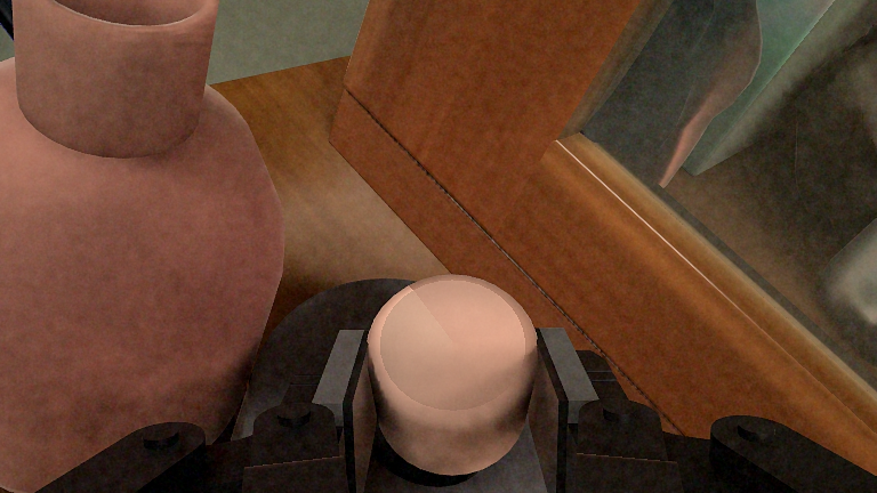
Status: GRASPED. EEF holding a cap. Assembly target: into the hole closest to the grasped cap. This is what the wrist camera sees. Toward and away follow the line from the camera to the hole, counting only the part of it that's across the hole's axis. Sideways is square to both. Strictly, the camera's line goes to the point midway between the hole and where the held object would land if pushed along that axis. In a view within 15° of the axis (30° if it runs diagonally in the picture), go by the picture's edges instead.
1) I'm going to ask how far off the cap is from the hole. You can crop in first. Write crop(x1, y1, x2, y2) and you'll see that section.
crop(310, 203, 600, 493)
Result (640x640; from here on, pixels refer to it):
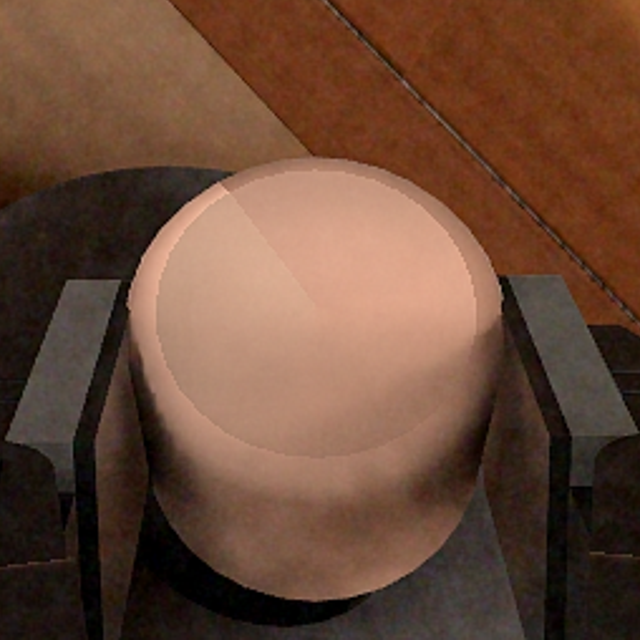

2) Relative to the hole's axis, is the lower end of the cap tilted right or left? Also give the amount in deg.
12.8° right

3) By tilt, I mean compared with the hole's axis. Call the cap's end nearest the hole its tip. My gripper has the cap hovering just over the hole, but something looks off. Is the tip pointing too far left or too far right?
Too far right.

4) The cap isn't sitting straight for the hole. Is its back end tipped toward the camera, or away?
Toward

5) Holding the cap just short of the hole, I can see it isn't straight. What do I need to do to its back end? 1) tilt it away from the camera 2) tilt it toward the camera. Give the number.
1
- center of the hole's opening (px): [257, 467]
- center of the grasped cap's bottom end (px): [313, 433]
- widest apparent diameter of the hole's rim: 335 px
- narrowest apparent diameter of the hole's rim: 274 px
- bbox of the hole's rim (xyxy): [96, 327, 410, 625]
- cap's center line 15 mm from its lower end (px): [314, 369]
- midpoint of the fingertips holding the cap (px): [316, 400]
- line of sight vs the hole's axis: 35.9°
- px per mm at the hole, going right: 9.7
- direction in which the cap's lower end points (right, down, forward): [0.01, 0.57, 0.82]
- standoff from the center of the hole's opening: 8.3 mm
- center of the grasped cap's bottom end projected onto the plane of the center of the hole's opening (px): [284, 474]
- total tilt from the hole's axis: 22.3°
